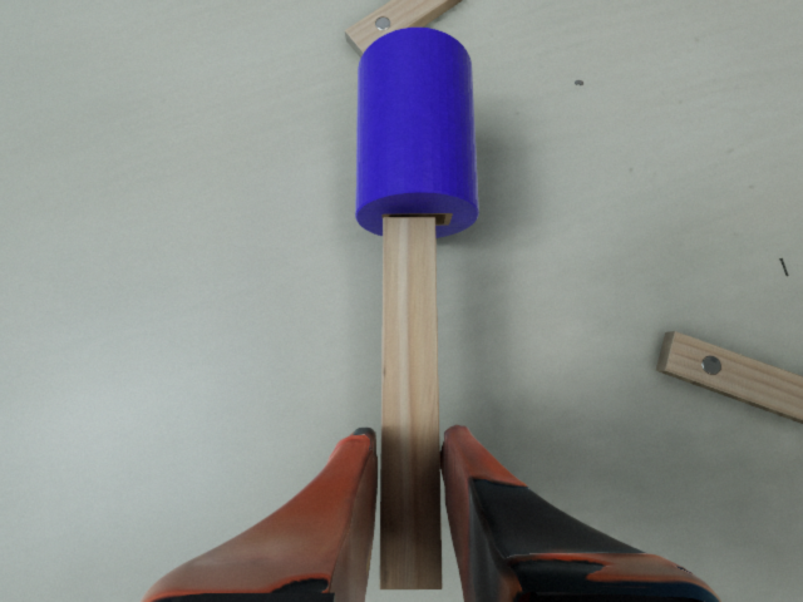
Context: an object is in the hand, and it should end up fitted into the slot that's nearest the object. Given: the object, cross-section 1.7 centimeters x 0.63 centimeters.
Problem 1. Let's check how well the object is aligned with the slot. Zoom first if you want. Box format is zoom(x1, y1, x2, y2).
zoom(290, 200, 540, 450)
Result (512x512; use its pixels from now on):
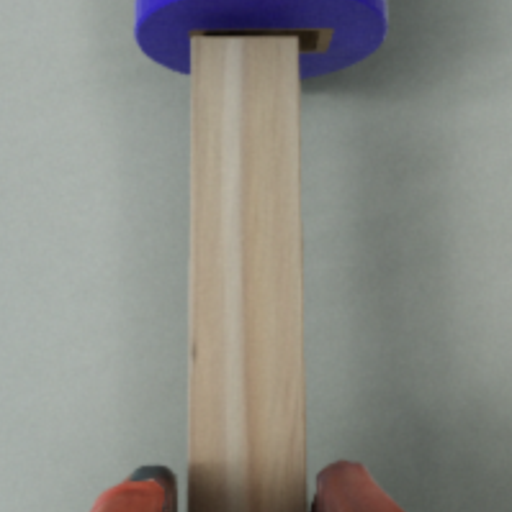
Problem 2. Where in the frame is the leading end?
[244, 42]
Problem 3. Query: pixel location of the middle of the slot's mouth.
[260, 41]
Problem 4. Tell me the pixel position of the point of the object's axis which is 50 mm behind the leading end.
[246, 356]
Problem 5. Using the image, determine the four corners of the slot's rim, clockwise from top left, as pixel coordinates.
[201, 31], [320, 30], [315, 50], [204, 52]
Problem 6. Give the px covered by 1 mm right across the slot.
5.9
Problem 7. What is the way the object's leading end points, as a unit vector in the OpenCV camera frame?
[0.00, -0.98, 0.19]
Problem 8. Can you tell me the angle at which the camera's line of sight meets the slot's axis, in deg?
68°
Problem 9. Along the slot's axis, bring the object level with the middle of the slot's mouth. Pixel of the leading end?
[244, 26]
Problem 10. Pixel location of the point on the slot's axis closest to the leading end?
[260, 56]
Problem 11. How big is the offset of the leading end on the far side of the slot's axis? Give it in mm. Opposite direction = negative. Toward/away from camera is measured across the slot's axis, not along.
-6
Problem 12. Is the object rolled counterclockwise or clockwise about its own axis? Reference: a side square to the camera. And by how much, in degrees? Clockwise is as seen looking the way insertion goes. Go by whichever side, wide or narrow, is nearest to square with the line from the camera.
Clockwise, 1°
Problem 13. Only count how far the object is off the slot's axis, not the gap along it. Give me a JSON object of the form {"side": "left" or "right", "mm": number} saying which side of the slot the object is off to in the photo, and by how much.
{"side": "left", "mm": 3}
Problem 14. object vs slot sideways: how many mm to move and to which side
3 mm, right
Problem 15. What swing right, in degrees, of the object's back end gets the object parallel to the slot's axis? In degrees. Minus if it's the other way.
0
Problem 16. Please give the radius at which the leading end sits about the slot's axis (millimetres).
7 mm
